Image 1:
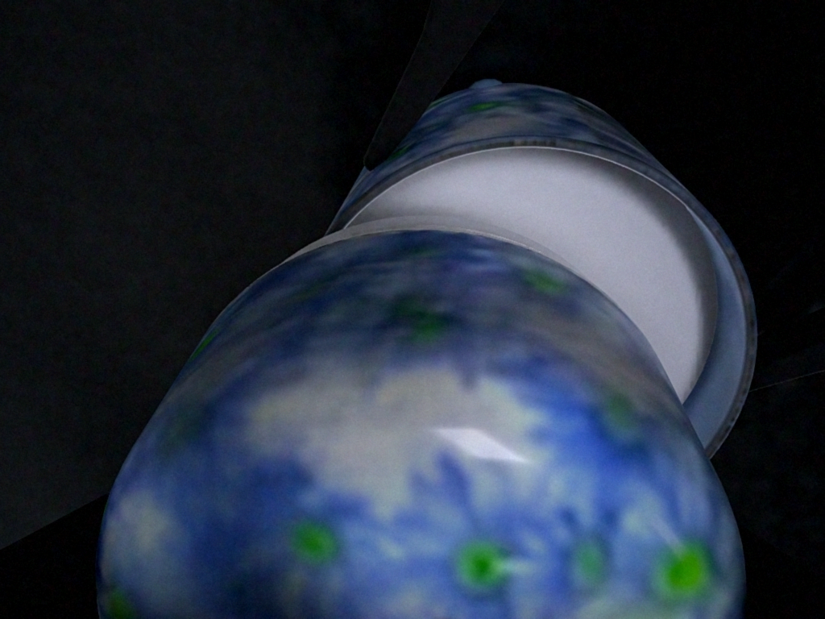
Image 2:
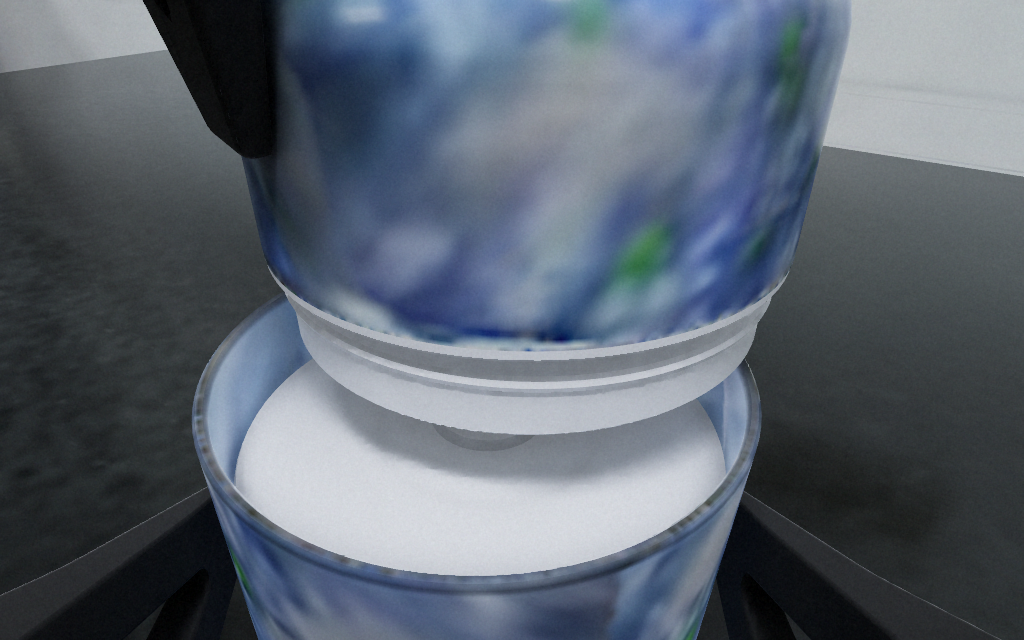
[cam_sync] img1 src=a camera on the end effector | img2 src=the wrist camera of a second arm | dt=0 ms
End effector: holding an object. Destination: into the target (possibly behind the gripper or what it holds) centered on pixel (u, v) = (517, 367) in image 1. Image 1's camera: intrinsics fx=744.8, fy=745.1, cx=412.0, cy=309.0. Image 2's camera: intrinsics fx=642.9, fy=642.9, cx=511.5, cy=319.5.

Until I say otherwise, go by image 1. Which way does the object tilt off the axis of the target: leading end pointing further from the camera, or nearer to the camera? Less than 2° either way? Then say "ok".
ok

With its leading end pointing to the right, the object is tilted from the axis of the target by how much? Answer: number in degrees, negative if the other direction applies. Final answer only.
-1

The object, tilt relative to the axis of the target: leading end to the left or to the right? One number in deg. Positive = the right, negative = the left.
-1

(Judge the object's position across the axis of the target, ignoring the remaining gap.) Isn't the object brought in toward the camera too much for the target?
No
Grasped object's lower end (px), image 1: [426, 414]
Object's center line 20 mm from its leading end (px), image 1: [422, 480]
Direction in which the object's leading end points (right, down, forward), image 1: [0.05, -0.44, 0.90]
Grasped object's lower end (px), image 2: [525, 289]
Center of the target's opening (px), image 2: [482, 355]
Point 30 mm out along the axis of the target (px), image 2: [482, 178]
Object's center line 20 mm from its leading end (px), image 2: [527, 187]
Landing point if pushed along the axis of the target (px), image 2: [525, 301]
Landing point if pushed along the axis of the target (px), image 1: [427, 407]
